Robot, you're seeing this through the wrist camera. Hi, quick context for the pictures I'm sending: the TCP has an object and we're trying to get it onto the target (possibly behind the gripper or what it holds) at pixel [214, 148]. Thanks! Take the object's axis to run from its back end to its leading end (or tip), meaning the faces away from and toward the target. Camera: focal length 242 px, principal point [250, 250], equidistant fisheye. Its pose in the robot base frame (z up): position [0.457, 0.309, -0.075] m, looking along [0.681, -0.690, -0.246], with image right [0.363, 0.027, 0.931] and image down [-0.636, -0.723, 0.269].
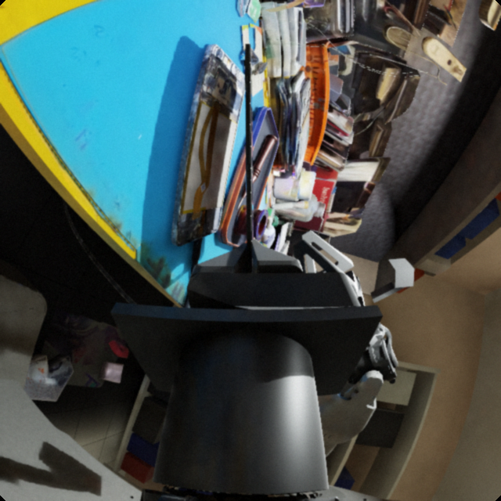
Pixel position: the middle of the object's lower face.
[246, 161]
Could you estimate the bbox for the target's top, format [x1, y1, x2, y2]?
[174, 39, 248, 253]
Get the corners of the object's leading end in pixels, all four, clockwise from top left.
[243, 40], [247, 79], [249, 247], [246, 283]
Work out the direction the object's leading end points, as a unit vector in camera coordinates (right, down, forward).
[-1.00, 0.00, 0.02]
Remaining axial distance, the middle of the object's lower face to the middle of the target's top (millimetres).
33 mm
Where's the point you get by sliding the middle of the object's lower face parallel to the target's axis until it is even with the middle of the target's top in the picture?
[208, 155]
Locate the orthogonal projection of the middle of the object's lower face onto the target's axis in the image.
[252, 154]
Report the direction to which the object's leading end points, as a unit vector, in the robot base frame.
[-0.35, -0.04, -0.94]
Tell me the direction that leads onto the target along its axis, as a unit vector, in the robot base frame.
[0.00, 0.00, -1.00]
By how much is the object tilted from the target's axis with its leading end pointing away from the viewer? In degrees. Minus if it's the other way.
-18
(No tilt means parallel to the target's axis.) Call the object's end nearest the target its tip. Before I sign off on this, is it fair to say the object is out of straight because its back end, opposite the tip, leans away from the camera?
Yes
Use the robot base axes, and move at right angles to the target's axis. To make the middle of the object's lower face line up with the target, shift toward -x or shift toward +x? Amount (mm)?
+x, 11 mm
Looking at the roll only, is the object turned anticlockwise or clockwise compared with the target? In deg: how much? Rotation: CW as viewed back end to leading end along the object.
Anticlockwise, 3°
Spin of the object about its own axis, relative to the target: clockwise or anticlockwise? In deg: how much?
Anticlockwise, 3°
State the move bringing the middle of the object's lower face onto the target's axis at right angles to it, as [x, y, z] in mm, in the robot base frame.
[11.2, 2.1, 0.0]
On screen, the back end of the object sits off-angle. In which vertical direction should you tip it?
Down
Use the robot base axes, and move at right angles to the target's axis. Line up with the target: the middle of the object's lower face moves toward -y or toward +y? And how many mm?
+y, 2 mm
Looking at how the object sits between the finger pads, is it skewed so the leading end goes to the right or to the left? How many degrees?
Unclear from this view: probably between 119° left and 77° left. A closer look or another angle would help.
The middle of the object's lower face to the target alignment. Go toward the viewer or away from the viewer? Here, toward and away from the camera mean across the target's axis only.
Away
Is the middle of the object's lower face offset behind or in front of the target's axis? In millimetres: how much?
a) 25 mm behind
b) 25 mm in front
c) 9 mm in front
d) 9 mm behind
c
